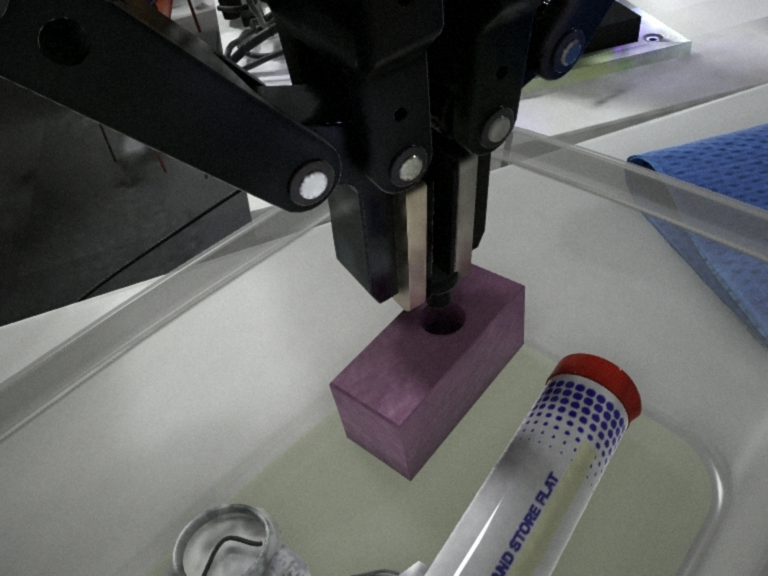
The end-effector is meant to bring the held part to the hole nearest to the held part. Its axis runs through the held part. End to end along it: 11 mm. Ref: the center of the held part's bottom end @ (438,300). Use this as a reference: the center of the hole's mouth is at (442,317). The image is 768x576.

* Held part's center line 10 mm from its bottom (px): (434,272)
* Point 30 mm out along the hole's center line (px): (430,216)
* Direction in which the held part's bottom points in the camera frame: [0.16, 0.67, 0.73]
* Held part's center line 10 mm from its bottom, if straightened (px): (435,270)
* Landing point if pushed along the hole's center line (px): (439,306)
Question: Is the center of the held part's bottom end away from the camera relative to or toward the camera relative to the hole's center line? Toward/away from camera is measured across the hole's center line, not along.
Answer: Away
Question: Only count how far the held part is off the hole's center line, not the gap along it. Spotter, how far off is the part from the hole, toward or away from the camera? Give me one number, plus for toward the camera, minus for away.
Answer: -3.5 mm
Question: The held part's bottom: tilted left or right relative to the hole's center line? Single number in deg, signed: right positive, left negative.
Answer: +1
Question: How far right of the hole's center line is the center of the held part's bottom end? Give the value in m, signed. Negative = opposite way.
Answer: -0.0003
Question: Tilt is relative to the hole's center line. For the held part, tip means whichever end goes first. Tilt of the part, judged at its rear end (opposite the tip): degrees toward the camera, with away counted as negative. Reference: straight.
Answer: 3°
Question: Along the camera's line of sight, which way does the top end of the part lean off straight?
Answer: Toward the camera
